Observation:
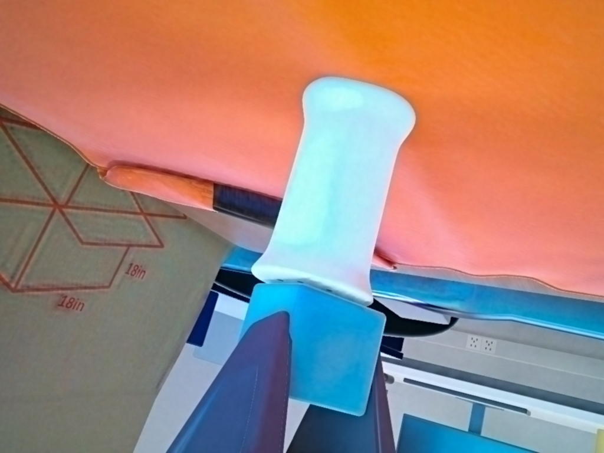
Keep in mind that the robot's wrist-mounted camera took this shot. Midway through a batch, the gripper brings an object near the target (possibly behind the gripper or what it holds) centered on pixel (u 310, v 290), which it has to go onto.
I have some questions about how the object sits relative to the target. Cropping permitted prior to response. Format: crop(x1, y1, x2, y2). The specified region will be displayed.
crop(140, 163, 430, 453)
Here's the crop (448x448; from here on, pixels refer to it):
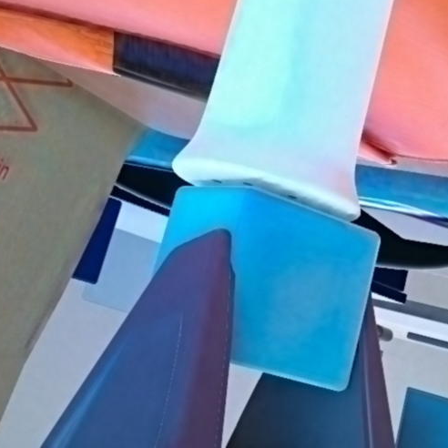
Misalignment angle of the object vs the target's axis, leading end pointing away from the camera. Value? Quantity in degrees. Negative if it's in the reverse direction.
-0.2
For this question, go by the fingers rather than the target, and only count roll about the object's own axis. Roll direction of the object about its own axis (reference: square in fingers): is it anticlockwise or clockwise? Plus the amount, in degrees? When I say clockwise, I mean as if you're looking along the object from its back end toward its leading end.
5.2° anticlockwise
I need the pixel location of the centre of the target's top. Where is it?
(263, 196)
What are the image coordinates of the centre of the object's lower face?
(277, 208)
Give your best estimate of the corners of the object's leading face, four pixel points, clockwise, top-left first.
(175, 183), (251, 183), (386, 234), (297, 227)
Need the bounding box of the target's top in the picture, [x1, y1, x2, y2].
[170, 165, 357, 224]
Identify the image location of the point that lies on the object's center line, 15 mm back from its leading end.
(251, 307)
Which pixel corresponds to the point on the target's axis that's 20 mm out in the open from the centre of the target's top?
(227, 329)
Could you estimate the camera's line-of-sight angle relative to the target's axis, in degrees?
81.2
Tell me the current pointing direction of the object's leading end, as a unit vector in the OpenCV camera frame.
[0.26, -0.93, 0.26]
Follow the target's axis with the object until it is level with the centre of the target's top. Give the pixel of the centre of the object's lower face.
(279, 201)
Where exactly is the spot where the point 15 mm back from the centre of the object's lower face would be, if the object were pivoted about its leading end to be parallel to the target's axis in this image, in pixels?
(250, 306)
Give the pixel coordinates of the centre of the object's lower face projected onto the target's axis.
(261, 203)
